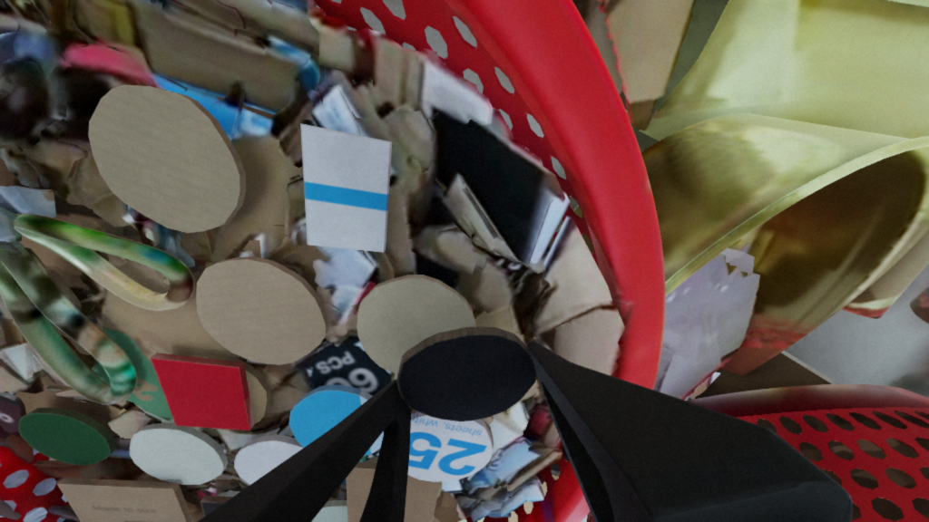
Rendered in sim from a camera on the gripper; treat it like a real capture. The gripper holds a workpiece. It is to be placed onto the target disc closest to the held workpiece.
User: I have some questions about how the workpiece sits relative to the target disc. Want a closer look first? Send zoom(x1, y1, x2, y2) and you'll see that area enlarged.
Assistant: zoom(270, 152, 640, 522)
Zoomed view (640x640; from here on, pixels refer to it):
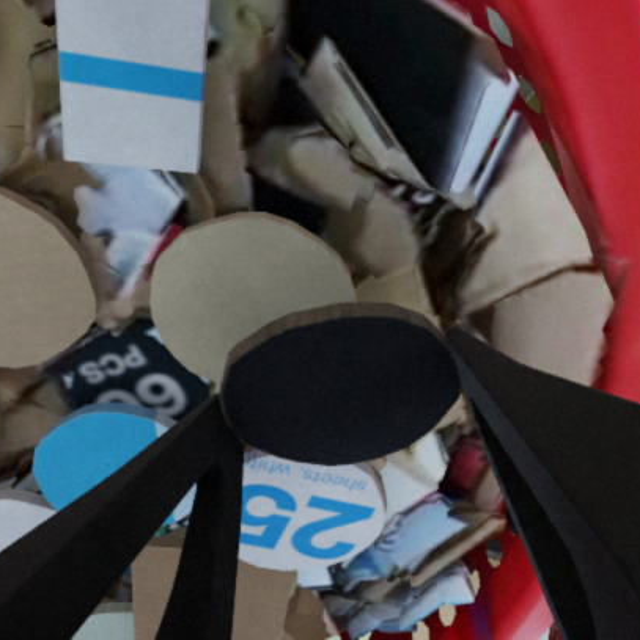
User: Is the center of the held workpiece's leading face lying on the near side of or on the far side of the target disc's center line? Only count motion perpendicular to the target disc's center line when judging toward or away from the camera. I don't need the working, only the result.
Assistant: Near side
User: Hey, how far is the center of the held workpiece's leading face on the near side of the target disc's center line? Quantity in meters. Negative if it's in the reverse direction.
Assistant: 0.004
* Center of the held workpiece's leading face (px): (340, 384)
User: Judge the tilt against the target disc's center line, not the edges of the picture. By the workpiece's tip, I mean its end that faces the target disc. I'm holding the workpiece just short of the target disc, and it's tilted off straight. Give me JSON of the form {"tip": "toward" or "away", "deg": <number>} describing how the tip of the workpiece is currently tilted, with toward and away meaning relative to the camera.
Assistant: {"tip": "toward", "deg": 8}
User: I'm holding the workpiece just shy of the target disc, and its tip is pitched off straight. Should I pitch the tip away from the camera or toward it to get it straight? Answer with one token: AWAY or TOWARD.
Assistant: AWAY
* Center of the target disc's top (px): (252, 311)
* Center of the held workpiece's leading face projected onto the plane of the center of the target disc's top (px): (336, 306)
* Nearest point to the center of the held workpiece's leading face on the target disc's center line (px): (235, 390)
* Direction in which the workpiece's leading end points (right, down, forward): [-0.08, -0.51, 0.85]
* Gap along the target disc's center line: 0.030 m
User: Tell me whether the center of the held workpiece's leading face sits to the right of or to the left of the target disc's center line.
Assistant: Right
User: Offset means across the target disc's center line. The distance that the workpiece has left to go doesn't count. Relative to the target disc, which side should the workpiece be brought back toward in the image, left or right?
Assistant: Left
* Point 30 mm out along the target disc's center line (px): (235, 392)
